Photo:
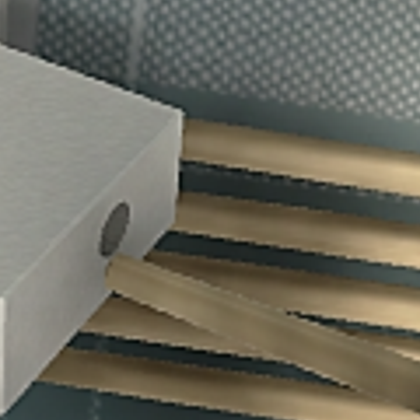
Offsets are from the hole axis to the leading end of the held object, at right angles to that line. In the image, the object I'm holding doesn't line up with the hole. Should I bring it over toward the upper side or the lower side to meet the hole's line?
upper
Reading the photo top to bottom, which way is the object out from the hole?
Toward the bottom
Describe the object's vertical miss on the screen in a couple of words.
Too far down
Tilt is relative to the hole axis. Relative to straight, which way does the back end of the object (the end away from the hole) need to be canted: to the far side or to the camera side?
Camera side
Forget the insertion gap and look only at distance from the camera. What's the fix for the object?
Move it away from the camera.
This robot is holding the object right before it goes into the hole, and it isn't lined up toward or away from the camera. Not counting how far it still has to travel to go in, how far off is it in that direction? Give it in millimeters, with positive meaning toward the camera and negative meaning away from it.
+2.8 mm
